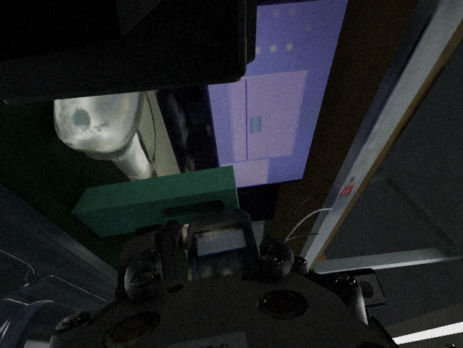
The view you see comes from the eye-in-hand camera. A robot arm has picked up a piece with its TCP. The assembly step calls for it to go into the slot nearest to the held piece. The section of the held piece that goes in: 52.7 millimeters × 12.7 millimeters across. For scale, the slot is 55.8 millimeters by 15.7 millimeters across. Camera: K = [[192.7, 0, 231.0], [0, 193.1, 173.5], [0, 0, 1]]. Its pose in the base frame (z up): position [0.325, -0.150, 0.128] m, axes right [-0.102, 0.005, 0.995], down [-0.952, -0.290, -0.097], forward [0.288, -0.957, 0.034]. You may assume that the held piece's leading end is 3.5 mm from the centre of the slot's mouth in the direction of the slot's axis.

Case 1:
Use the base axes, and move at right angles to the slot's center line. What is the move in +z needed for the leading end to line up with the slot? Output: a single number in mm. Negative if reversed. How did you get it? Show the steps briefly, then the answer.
Move right ≈ -21.9 mm, along [-0.07, -0.13, 0.99]
Move away from the camera ≈ -0.3 mm, along [-0.50, -0.85, -0.15]
z: -21.9 × 0.99 + -0.3 × -0.15 = -21.6 mm
So: -21.6
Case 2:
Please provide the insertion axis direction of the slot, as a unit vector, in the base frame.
[0.86, -0.51, 0.00]
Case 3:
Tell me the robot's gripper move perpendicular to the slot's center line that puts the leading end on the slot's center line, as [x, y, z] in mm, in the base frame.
[1.7, 3.0, -21.6]
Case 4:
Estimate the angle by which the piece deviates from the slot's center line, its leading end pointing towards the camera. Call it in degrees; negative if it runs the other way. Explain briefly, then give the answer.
If it were straight, the piece would be seen about 54° from end-on
It's seen about 62° from end-on
Its rear end leans 62 - 54 = 8° away from the camera, so its leading end points towards the camera
So: 8
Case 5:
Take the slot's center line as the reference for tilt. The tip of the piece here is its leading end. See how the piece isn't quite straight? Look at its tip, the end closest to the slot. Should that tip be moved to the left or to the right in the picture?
Right
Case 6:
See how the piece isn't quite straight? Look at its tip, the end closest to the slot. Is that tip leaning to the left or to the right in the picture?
Left
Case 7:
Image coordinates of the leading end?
[217, 213]
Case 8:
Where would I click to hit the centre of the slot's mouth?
[192, 209]
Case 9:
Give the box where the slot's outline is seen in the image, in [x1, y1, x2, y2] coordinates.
[157, 199, 225, 219]
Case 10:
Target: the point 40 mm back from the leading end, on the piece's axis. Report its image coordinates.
[223, 260]
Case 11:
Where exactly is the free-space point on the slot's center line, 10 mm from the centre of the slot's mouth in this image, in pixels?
[192, 219]
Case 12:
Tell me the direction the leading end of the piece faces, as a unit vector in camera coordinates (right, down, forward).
[-0.15, -0.76, 0.63]
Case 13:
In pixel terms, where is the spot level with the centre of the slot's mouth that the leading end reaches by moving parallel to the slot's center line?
[217, 209]
